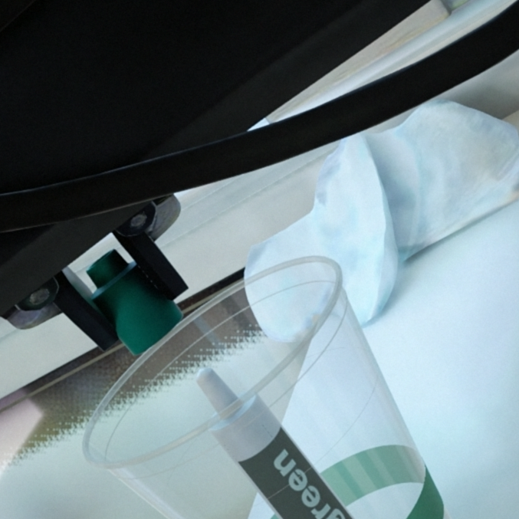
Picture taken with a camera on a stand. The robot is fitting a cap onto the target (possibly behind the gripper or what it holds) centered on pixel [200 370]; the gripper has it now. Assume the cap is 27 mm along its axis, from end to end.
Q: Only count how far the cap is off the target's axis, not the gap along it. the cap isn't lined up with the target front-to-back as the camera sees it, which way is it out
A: forward, toward the camera
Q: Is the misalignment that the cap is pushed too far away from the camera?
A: No
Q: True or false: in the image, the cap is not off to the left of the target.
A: False
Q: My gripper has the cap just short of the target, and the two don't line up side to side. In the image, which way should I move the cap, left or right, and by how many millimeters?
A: Right, 3.1 mm
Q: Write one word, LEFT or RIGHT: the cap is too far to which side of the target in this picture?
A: LEFT
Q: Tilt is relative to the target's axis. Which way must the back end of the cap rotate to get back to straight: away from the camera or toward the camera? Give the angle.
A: Toward the camera, 7°
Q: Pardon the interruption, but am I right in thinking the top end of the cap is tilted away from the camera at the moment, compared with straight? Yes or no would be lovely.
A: Yes
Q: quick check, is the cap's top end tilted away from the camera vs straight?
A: yes
